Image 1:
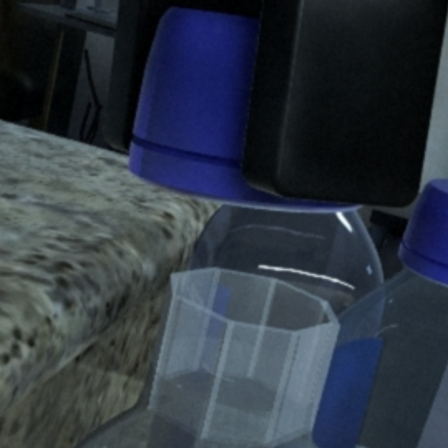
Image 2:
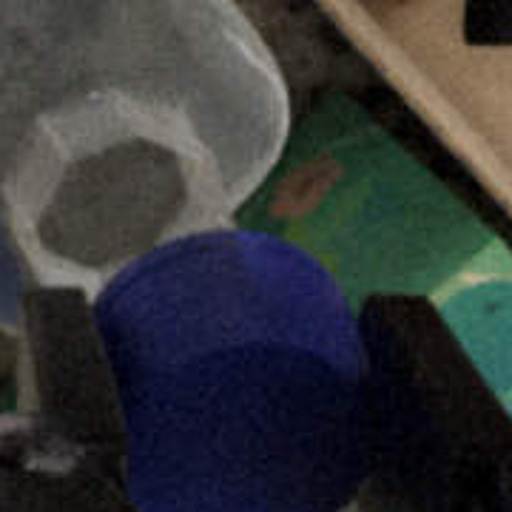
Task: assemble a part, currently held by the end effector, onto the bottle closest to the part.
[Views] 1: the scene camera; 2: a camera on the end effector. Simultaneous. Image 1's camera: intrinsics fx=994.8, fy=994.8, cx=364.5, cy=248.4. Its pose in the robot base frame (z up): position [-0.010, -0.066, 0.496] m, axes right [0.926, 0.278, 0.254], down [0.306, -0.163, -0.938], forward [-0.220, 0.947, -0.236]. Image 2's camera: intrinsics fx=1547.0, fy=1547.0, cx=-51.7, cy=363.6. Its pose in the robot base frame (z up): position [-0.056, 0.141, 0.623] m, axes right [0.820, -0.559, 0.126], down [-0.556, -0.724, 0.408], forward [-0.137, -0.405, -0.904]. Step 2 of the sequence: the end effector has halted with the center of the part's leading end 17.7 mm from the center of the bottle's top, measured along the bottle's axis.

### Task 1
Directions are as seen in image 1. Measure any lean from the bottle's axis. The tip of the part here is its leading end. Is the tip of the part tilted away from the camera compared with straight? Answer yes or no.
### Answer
no
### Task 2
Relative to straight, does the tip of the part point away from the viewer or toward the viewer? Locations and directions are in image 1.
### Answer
toward
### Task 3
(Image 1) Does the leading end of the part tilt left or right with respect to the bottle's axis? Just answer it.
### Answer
Right
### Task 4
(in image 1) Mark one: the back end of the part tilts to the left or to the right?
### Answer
left
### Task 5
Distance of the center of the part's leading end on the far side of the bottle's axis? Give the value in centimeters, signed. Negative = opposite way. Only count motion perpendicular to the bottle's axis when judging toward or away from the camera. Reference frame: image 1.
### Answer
-1.00
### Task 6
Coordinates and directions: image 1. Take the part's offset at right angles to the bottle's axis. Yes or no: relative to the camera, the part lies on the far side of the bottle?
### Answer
No
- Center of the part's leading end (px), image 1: [250, 189]
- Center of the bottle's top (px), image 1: [254, 298]
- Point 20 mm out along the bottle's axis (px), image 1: [286, 166]
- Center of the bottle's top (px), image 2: [129, 229]
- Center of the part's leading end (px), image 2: [211, 355]
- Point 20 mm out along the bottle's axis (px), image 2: [172, 290]
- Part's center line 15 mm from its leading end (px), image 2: [236, 421]
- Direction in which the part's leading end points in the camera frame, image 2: [-0.02, -0.46, 0.89]
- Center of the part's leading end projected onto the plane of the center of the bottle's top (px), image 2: [171, 297]
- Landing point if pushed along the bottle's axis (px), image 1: [220, 314]
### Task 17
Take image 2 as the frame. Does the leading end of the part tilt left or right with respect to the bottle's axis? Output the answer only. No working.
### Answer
Right
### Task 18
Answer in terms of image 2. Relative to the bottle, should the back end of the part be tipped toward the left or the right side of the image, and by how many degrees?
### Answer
Toward the right side, 6 degrees
